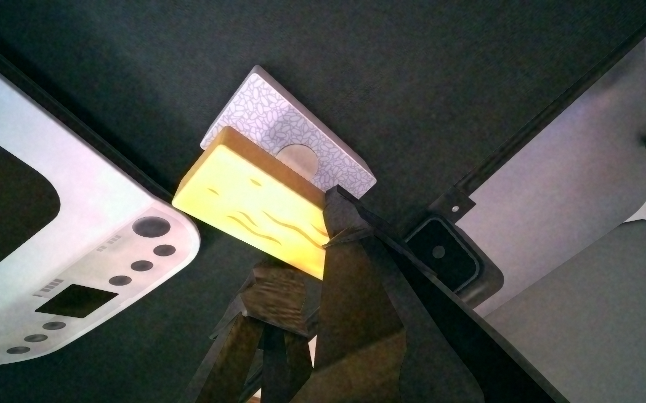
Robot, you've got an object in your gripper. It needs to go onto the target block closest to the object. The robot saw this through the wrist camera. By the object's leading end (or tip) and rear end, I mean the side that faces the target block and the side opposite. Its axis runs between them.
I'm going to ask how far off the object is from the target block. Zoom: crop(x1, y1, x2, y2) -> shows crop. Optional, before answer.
crop(90, 20, 400, 330)
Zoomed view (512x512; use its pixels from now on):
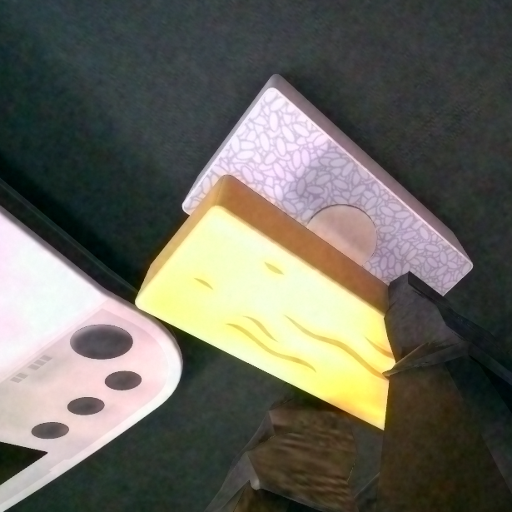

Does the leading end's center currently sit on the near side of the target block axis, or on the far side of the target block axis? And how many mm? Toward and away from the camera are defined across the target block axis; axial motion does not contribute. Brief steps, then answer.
Leading end at [354, 325], target block at [341, 240]
Gap along the axis ≈ 31.9 mm
Pushed straight on, it lands at [342, 254]
Its miss has a component of 14.4 px to the far side
Scale that way ≈ 3.49 px/mm
Offset = 14.4 / 3.49 = 4.1 mm
So: Far side, 4.1 mm

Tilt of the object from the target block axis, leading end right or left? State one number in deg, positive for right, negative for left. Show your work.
Leading end at [354, 325]
10 mm back along its center line: [355, 362]
If it were straight, that would be at [359, 356]
The difference has a component of 4.6 px left
At about 5.32 px/mm, that's 4.6 / 5.32 = 0.9 mm
Its rear end leans asin(0.9 / 10) = 5° that way, so its leading end points right
So: 5

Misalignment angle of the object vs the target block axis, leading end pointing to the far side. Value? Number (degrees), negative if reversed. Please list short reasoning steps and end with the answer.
If it were straight, the object would be seen about 36° from end-on
It's seen about 44° from end-on
Its rear end leans 44 - 36 = 8° to the far side, so its leading end points to the near side
So: -8

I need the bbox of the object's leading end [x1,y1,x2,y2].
[148, 167, 511, 420]

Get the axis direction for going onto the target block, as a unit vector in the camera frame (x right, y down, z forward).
[-0.14, -0.53, 0.83]

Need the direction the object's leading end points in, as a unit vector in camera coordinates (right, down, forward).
[-0.07, -0.66, 0.75]
